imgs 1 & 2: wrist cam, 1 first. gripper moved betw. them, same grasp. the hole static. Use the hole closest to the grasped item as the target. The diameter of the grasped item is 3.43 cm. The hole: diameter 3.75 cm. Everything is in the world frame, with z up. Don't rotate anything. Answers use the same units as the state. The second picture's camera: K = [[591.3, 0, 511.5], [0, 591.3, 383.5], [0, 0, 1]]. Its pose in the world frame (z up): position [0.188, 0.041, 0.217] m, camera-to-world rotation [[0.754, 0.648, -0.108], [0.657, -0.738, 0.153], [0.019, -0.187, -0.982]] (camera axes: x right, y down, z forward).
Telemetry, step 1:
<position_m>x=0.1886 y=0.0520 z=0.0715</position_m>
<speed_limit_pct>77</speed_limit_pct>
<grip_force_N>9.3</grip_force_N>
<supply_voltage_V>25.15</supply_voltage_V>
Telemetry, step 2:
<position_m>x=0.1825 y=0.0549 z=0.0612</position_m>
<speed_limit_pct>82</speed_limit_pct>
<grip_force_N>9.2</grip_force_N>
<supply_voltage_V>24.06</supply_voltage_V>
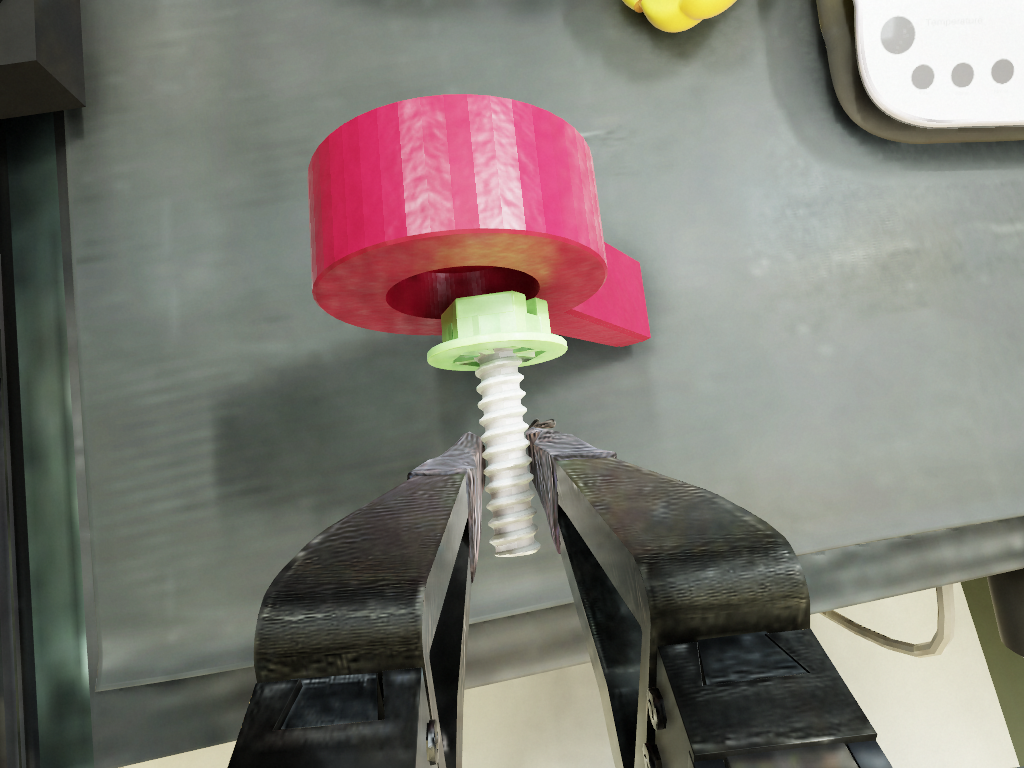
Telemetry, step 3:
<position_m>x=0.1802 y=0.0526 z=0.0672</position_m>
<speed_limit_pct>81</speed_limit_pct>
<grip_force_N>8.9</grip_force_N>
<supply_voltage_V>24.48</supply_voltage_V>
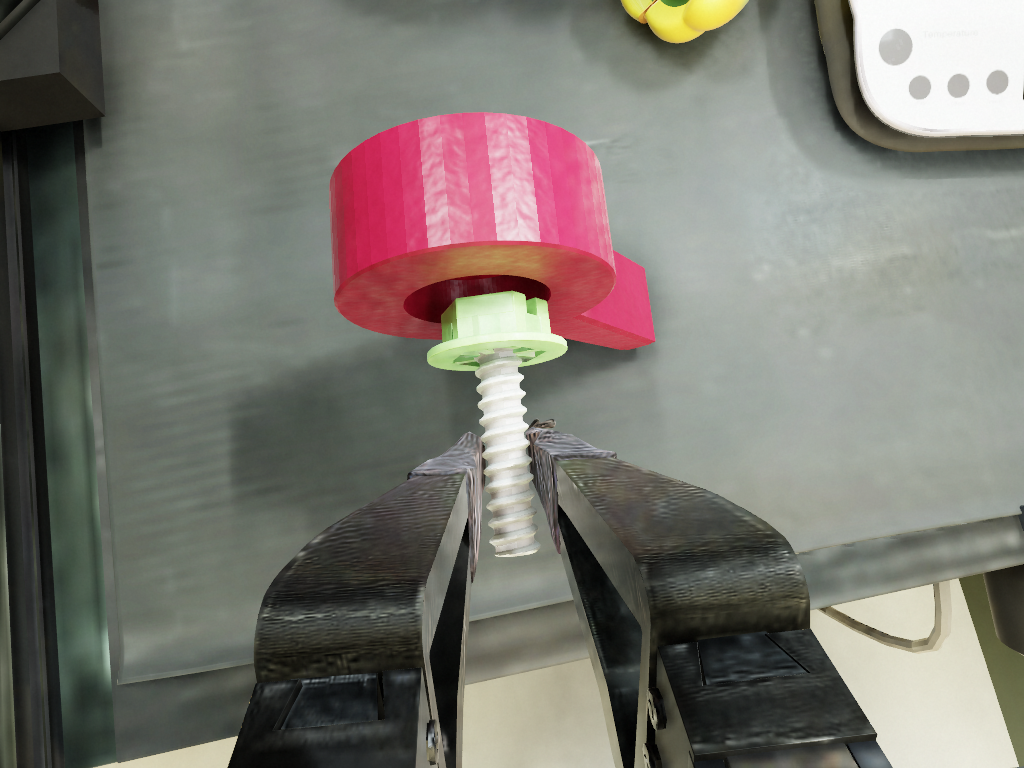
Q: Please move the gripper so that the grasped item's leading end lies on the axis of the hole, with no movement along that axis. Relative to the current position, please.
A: x=-0.0025 y=-0.0027 z=-0.0032
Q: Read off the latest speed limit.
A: 81%
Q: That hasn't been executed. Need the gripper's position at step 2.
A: x=0.1825 y=0.0549 z=0.0612
